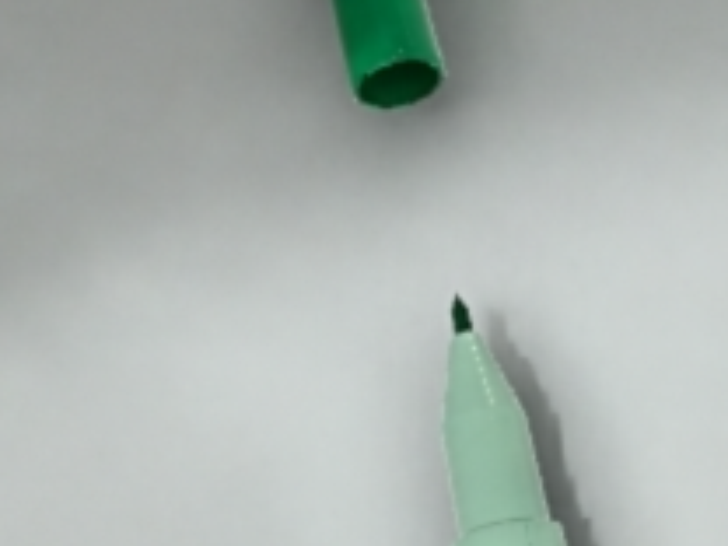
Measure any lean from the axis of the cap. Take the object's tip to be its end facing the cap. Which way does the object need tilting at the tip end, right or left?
Left
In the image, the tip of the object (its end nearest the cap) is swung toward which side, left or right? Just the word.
right
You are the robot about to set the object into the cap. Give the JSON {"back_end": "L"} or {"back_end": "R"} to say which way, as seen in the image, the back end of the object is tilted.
{"back_end": "L"}
